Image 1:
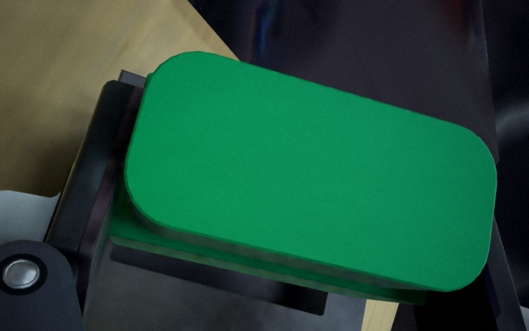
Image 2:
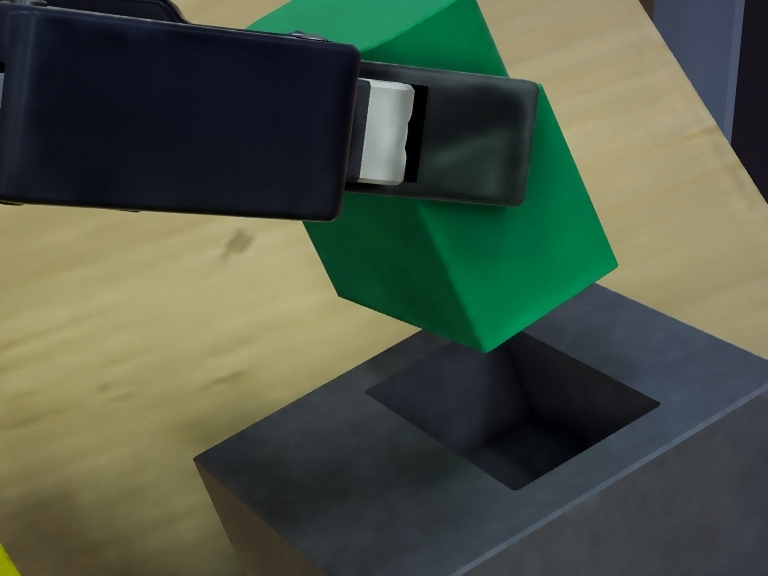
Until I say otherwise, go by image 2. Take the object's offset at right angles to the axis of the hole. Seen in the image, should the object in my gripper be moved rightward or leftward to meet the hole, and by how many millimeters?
Leftward, 2 mm
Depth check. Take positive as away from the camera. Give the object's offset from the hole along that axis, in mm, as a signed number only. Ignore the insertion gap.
+3
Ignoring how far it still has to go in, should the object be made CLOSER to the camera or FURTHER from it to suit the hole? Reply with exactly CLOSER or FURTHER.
CLOSER
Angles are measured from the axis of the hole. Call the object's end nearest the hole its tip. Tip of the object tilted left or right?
Right
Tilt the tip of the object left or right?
Left
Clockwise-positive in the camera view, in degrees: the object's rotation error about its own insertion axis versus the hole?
-2°
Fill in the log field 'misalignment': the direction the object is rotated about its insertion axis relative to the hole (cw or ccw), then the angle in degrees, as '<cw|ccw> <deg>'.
ccw 2
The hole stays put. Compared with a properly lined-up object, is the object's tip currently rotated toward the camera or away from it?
The tip is rotated 2° toward the camera.
